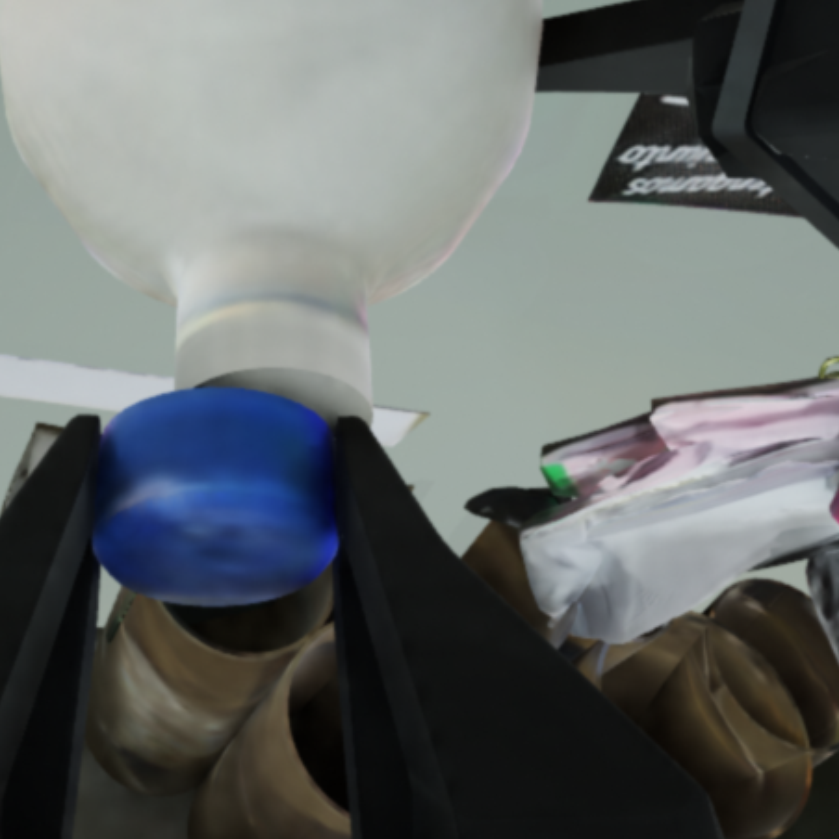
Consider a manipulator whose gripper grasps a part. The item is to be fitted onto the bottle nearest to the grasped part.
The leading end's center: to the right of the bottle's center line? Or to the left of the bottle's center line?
left

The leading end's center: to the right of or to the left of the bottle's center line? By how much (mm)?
6.6 mm left

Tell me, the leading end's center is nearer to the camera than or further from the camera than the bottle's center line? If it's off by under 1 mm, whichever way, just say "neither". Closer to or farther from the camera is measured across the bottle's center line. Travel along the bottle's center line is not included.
further

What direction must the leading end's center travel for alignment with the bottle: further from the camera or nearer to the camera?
nearer

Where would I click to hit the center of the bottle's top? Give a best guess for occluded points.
(273, 420)

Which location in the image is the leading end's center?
(218, 447)

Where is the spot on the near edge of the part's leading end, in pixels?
(217, 386)

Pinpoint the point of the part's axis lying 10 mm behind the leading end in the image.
(216, 522)

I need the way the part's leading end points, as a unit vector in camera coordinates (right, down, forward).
[-0.04, -0.82, 0.57]

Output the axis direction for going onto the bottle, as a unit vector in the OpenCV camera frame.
[-0.04, -0.82, 0.57]

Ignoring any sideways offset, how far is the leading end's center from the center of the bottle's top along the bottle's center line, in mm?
2.1 mm

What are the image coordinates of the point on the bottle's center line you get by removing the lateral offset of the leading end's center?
(273, 435)

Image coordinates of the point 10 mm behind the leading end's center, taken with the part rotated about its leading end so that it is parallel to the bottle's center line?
(217, 522)

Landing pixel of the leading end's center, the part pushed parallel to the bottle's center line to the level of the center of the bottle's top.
(218, 432)
